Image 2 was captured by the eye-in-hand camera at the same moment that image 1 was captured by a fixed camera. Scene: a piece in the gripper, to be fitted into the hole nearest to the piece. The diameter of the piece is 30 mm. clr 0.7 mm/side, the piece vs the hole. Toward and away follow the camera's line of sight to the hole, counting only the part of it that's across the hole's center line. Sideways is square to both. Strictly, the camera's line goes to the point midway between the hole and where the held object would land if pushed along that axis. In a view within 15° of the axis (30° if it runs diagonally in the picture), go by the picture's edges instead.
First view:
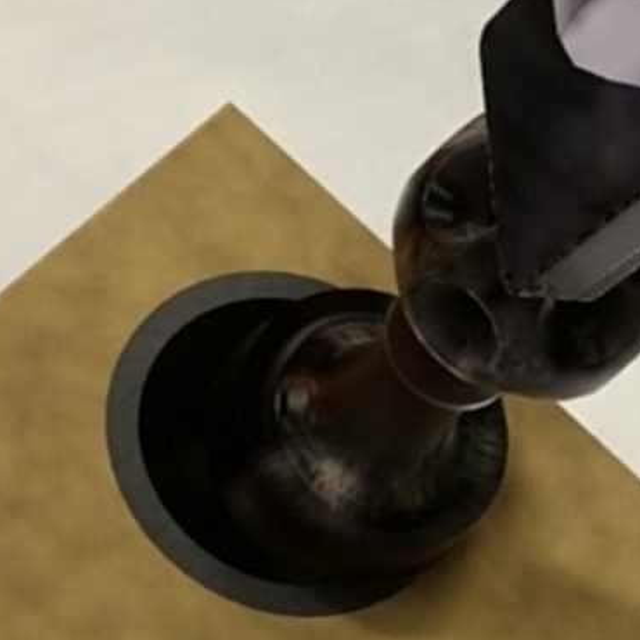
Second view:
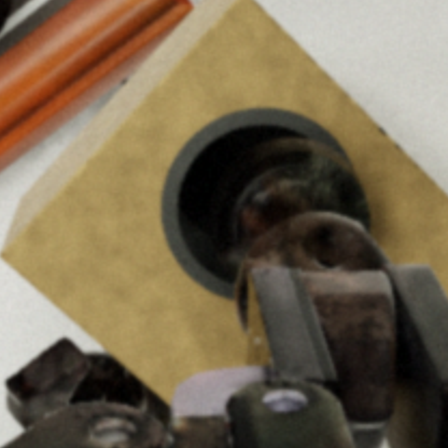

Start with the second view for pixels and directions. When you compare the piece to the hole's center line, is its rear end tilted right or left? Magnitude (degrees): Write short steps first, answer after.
Leading end at (287, 216)
50 mm back along its center line: (329, 297)
If it were straight, that would be at (326, 296)
The difference has a component of 2.1 px right
At about 6.69 px/mm, that's 2.1 / 6.69 = 0.3 mm
Its rear end leans asin(0.3 / 50) = 0° that way
Final answer: 0°

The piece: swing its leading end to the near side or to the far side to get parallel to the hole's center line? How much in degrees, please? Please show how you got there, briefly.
Leading end at (287, 216)
50 mm back along its center line: (329, 297)
If it were straight, that would be at (326, 296)
The difference has a component of 1.9 px to the far side
At about 6.24 px/mm, that's 1.9 / 6.24 = 0.3 mm
Its rear end leans asin(0.3 / 50) = 0° that way
Final answer: 0°

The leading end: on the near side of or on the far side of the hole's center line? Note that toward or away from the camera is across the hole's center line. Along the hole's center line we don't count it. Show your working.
The second view: leading end at (287, 216), hole at (260, 208)
The first view: leading end at (344, 450), hole at (293, 437)
Let g be the gap along the axis, d the offset away from the second view's camera, and s the offset to the right in the second view
s ≈ 4.0 mm
In the second view it looks 3.4 mm out along the axis: 0.25 g + 0.97 d - 0.03 s = 3.4
In the first view it looks 2.4 mm out along the axis: 0.51 g - 0.31 d + 0.8 s = 2.4
Solving: g = 0.6 mm, d = 3.5 mm
Final answer: far side
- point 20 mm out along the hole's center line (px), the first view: (369, 355)
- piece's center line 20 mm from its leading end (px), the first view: (425, 371)
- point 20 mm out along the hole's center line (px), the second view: (271, 235)
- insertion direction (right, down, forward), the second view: [-0.01, -0.35, 0.94]
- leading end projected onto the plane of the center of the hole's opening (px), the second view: (286, 215)
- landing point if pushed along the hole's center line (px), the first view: (342, 452)
